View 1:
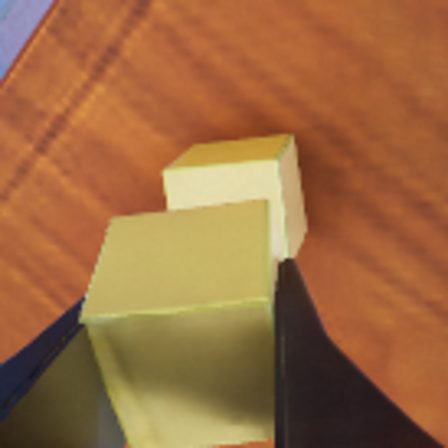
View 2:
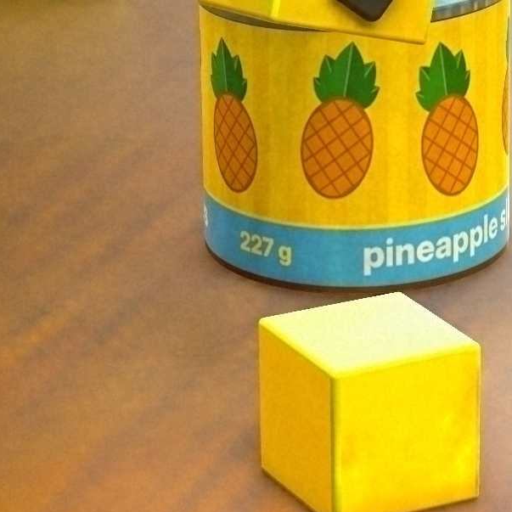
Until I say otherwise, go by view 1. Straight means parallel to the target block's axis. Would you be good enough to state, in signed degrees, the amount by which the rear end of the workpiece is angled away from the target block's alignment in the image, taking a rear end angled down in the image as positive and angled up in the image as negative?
+14°
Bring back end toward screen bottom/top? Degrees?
Toward screen top, 14°
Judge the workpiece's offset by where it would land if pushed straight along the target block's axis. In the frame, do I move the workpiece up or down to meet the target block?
down
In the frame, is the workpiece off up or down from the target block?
up
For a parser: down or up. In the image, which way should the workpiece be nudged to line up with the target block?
down
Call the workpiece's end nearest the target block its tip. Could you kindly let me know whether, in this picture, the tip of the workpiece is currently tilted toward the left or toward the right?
The tip is tilted toward the left.
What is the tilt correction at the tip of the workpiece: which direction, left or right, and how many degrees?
Right, 10°
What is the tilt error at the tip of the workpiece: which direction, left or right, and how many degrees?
Left, 10°
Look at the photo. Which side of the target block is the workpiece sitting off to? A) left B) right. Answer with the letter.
B
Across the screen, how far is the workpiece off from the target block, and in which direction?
8.0 mm to the right
